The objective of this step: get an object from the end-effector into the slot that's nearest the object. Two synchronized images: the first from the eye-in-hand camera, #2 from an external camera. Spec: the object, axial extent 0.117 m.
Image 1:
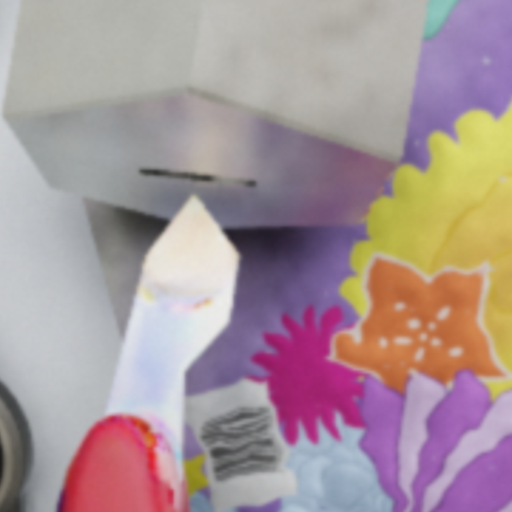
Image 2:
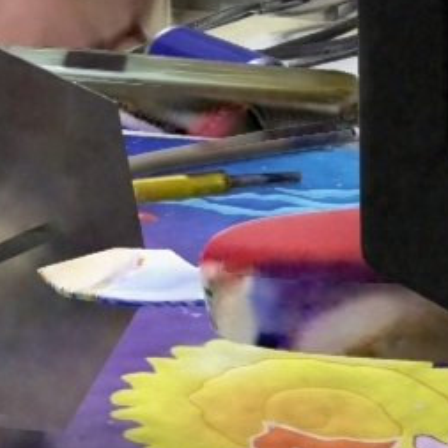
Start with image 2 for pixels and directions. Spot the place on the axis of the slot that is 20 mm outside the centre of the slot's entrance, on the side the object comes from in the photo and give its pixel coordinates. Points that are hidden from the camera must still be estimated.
(143, 239)

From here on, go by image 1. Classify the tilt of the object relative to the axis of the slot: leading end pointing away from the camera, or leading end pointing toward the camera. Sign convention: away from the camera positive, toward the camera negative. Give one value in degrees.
-1

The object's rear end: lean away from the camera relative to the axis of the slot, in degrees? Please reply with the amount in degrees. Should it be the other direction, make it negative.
1

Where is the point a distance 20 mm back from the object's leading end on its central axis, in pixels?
(181, 338)

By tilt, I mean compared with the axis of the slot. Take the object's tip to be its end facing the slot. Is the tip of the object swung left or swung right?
It's swung left.

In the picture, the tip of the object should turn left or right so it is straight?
right

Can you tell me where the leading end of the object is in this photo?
(195, 194)

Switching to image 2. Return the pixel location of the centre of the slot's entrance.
(26, 241)

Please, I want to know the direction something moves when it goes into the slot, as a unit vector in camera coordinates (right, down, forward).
[-0.69, -0.01, 0.72]

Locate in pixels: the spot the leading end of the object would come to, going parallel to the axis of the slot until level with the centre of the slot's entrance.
(32, 271)

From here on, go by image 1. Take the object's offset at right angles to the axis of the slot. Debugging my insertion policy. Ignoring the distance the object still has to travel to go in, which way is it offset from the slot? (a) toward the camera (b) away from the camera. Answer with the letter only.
b

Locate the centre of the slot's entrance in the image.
(196, 177)

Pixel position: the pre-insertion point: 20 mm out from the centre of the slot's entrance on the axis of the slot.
(171, 324)

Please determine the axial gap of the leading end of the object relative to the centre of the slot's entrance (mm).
1.2

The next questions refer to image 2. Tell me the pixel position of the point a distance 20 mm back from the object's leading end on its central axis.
(163, 271)

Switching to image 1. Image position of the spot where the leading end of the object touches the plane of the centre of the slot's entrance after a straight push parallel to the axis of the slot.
(196, 186)

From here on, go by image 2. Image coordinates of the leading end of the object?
(38, 272)
